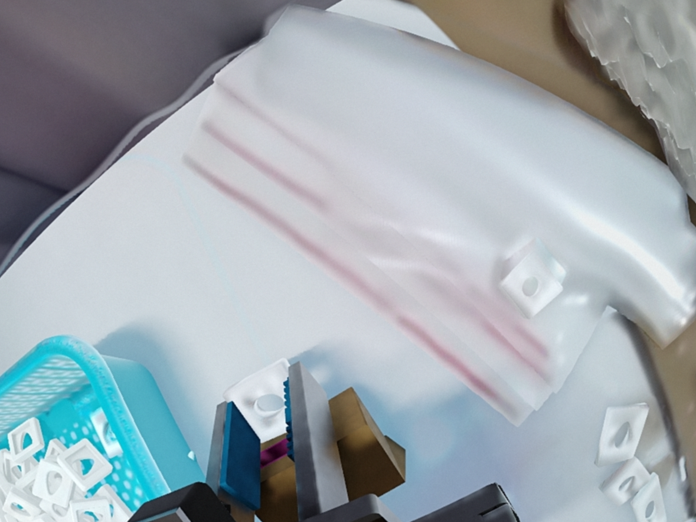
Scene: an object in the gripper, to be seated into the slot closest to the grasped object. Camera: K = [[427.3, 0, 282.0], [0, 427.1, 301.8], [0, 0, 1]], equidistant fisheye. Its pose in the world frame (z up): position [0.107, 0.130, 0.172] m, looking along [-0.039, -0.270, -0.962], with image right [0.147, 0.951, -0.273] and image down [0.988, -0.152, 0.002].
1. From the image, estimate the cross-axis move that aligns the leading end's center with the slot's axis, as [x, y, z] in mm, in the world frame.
[2.0, -3.2, 2.1]
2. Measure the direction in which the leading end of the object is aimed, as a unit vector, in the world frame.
[0.90, 0.36, -0.24]
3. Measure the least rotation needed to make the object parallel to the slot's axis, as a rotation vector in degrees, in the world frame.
[-2, 4, 0]
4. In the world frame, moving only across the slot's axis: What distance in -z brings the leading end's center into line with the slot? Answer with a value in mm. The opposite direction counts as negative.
-2.1
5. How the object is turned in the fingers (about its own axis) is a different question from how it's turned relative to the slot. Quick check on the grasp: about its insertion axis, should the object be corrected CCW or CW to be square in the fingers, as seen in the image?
CCW
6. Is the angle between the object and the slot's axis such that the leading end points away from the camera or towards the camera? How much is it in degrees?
Towards, 4 degrees
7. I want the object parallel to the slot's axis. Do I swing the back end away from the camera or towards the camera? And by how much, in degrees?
Towards, 4 degrees
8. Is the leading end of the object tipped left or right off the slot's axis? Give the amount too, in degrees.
Left, 1 degree
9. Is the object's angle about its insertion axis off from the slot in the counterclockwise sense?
No.
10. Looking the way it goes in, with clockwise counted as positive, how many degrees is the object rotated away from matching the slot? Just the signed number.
+14
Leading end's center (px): x=288, y=428
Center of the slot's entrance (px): x=288, y=445
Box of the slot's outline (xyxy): [253, 418, 325, 471]
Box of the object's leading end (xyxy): [260, 412, 318, 444]
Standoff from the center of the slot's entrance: 6.3 mm
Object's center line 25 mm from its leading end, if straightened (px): x=257, y=386
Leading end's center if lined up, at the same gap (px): x=281, y=434
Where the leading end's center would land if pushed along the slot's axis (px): x=296, y=438
